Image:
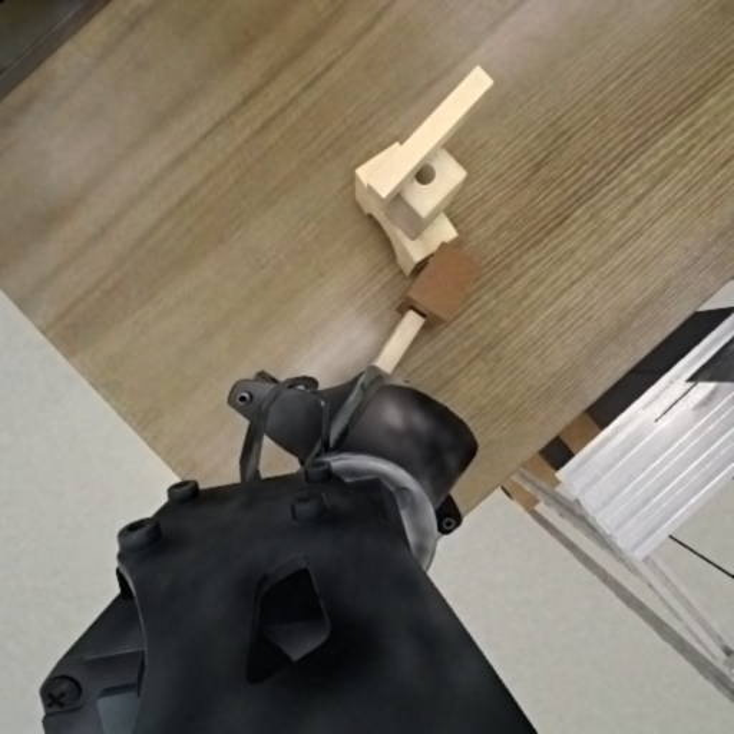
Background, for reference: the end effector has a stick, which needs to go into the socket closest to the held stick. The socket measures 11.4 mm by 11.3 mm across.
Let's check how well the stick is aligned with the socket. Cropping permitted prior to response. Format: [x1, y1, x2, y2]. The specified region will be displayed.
[310, 240, 460, 390]
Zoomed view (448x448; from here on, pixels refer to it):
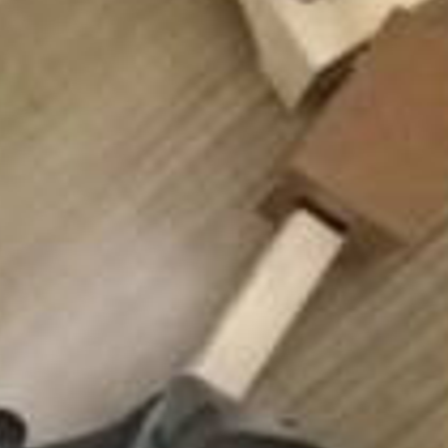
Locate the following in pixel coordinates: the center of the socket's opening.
(321, 216)
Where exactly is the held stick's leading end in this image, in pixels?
(316, 226)
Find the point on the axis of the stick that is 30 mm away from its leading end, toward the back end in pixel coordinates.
(232, 355)
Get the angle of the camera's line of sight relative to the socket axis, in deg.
77°
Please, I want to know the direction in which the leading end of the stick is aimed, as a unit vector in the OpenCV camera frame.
[0.55, -0.84, 0.01]
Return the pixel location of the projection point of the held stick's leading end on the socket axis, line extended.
(317, 222)
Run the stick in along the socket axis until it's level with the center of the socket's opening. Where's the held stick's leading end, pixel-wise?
(320, 221)
